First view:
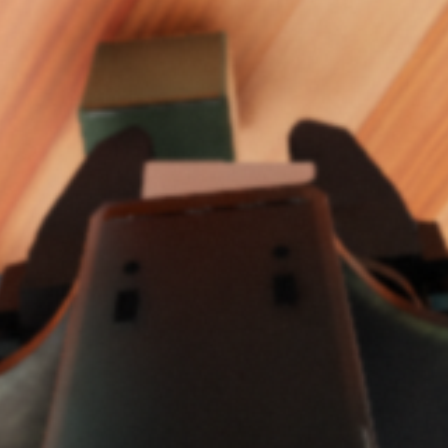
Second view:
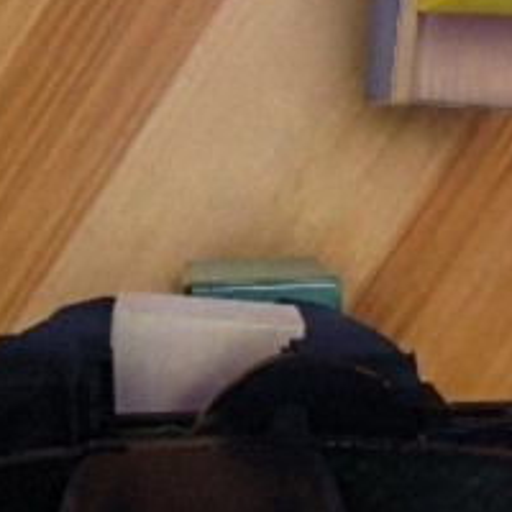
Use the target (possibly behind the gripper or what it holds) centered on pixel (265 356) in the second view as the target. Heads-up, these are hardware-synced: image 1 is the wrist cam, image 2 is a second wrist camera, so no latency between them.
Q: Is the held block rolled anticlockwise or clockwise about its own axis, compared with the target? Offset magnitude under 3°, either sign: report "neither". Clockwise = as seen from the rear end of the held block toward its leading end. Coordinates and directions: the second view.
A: clockwise
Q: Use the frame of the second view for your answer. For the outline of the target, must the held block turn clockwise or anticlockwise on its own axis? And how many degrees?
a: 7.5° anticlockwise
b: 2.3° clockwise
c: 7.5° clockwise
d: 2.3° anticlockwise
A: a
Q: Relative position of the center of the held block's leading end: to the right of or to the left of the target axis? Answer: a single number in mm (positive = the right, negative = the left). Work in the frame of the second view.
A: -13.1
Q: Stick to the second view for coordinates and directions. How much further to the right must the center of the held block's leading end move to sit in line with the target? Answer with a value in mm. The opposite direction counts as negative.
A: 13.1
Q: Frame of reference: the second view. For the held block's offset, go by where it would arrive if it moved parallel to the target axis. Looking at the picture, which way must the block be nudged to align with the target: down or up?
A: Down
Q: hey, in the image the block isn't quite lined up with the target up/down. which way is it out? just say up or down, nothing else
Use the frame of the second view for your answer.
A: up
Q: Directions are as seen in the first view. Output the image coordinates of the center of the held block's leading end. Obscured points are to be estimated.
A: [226, 227]
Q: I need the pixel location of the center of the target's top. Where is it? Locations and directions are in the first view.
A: [161, 166]
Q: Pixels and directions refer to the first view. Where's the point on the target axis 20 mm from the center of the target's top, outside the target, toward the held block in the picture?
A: [154, 230]
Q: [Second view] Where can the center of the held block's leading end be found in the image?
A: [199, 382]
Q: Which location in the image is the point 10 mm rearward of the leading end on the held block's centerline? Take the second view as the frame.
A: [199, 399]
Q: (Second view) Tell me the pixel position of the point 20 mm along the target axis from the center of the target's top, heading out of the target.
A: [276, 386]
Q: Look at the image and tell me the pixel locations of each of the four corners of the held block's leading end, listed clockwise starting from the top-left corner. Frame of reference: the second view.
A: [118, 287], [296, 304], [277, 474], [102, 459]
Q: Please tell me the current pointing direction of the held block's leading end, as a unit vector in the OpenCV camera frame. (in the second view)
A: [-0.05, -0.08, 1.00]
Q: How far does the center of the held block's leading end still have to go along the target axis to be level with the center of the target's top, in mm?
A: 19.6 mm
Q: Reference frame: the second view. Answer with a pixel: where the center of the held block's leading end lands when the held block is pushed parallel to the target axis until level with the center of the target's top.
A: [197, 353]
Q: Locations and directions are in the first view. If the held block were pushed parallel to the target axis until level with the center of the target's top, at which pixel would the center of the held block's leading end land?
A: [226, 164]
